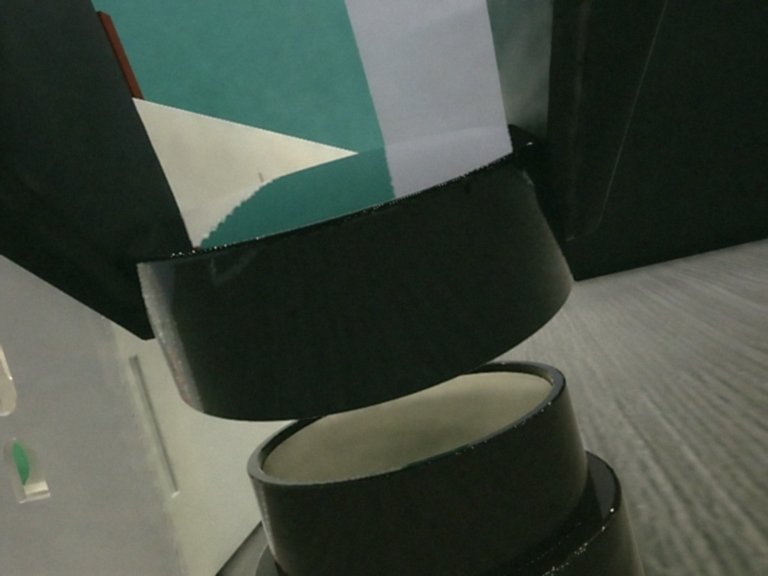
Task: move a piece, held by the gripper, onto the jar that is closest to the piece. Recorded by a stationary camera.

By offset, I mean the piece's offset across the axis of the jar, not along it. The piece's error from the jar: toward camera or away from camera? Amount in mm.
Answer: Toward camera, 5 mm.

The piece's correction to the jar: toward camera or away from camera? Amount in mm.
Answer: Away from camera, 5 mm.

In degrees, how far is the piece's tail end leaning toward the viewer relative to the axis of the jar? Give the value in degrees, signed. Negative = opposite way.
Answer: 13

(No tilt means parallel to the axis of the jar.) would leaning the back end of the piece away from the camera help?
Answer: yes

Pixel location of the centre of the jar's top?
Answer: (403, 412)

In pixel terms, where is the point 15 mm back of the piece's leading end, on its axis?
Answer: (334, 188)

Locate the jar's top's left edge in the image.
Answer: (246, 458)

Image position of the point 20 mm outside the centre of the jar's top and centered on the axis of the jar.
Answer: (358, 256)

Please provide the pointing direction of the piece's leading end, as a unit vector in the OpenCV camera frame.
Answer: [0.26, 0.92, 0.29]

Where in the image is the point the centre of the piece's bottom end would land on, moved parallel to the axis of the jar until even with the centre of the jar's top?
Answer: (403, 424)
